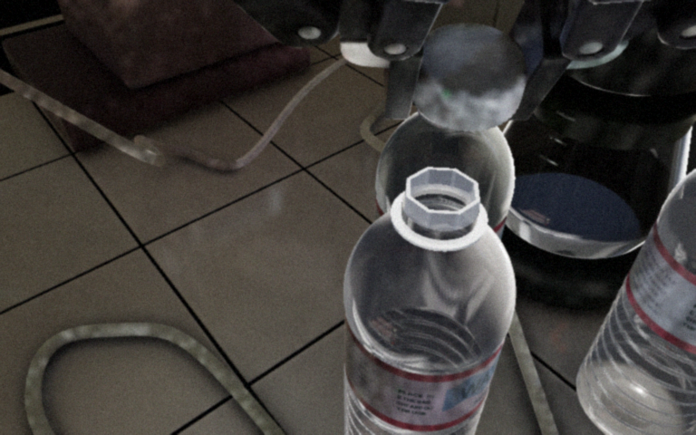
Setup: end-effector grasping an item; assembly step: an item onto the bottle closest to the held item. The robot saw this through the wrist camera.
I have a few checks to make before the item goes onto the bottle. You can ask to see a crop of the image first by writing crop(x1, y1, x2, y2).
crop(260, 0, 580, 320)
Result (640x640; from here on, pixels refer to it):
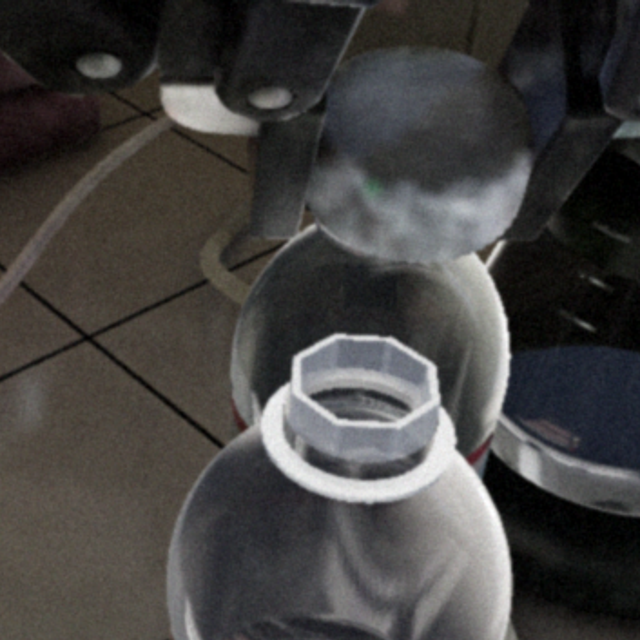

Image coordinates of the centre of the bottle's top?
(365, 378)

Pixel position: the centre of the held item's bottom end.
(408, 181)

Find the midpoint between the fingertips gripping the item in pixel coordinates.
(388, 176)

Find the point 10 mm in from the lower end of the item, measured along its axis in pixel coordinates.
(421, 123)

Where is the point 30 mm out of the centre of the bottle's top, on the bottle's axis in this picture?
(390, 213)

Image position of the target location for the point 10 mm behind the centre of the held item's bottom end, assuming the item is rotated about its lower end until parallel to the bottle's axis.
(419, 112)

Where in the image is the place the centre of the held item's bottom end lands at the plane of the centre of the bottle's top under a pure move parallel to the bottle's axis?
(375, 387)

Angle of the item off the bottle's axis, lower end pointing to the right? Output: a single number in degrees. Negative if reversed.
-3

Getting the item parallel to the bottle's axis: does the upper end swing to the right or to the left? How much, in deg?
left, 3 degrees

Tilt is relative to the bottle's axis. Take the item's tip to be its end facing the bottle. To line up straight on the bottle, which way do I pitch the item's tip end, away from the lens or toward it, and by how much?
Toward the lens, 14°

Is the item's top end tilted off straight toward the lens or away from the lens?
Toward the lens, 14 degrees.

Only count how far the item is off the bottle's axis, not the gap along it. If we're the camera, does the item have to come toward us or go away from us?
away from us

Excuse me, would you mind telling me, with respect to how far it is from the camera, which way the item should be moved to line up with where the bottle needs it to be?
Farther from the camera
